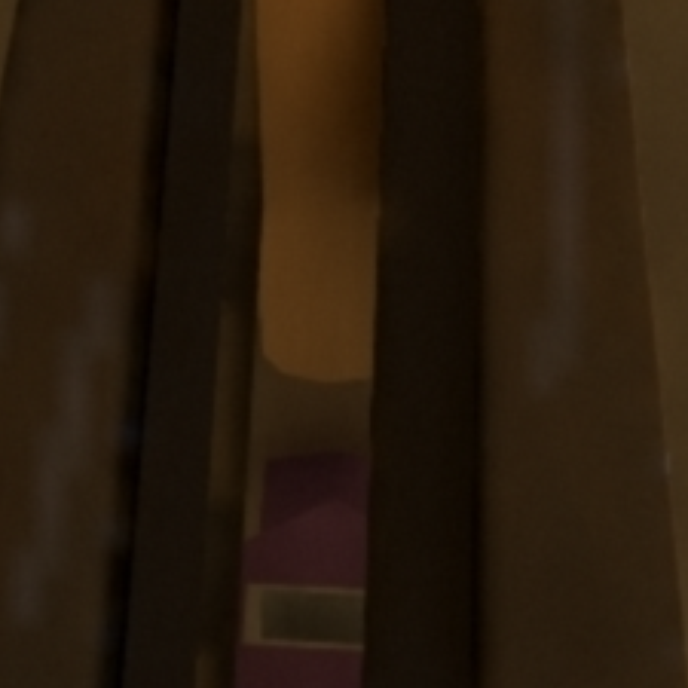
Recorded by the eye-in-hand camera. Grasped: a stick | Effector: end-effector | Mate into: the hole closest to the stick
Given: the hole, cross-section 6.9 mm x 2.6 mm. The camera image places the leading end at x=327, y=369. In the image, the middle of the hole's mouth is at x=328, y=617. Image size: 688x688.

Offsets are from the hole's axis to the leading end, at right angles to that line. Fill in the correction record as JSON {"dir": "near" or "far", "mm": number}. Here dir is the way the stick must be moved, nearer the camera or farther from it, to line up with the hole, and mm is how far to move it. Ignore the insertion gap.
{"dir": "near", "mm": 3.0}
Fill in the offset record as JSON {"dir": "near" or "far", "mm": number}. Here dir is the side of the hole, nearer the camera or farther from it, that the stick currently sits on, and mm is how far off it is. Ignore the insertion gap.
{"dir": "far", "mm": 3.0}
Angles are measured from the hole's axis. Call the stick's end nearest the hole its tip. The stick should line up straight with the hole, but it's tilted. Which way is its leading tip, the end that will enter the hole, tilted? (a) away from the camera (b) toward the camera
a
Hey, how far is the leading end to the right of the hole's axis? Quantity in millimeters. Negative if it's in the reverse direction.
-0.6
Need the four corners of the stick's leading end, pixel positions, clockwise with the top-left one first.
x=278, y=353, x=377, y=358, x=376, y=385, x=276, y=380
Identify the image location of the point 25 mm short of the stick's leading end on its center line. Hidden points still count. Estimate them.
x=327, y=97
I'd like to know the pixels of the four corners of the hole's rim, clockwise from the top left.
x=261, y=589, x=398, y=596, x=396, y=646, x=257, y=639
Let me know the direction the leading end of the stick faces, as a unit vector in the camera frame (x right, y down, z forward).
[-0.01, 0.56, 0.83]
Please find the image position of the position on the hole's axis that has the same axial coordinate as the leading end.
x=338, y=429
